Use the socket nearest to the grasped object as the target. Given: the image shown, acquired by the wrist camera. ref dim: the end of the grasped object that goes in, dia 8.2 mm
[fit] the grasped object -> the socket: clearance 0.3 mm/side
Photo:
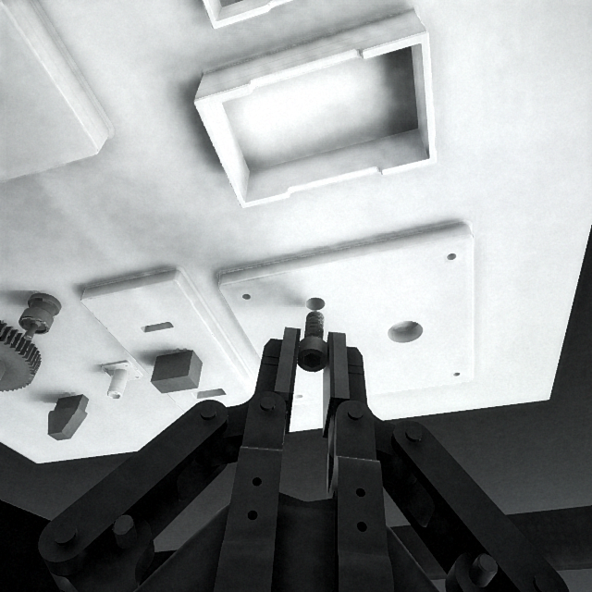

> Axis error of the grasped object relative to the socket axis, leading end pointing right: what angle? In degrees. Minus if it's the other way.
+4

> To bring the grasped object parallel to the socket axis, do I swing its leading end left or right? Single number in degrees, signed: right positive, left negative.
-4

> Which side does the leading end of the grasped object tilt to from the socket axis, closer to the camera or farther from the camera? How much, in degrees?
13° farther

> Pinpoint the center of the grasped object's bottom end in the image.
[315, 318]

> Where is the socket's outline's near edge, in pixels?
[315, 297]

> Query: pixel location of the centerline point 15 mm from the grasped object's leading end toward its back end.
[313, 339]

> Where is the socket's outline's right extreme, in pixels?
[325, 303]

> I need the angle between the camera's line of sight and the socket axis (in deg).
48

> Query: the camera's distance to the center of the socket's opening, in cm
20.9 cm

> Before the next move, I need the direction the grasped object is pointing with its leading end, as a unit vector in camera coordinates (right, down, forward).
[0.08, -0.56, 0.82]

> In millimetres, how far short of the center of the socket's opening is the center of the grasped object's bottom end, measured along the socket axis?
8.3 mm

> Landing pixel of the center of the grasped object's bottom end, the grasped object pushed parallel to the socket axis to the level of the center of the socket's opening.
[314, 304]
